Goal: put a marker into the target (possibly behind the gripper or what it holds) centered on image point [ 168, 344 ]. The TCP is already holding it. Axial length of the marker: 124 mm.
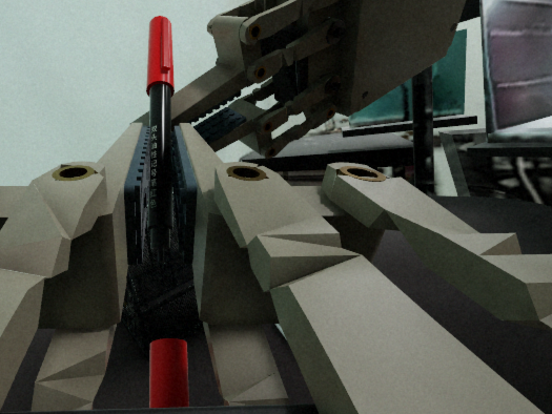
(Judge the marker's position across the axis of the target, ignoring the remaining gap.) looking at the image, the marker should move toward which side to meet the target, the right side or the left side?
the right side
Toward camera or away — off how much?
1.9 mm away from the camera.
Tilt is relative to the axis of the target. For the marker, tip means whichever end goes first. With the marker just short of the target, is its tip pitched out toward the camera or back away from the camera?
Back away from the camera
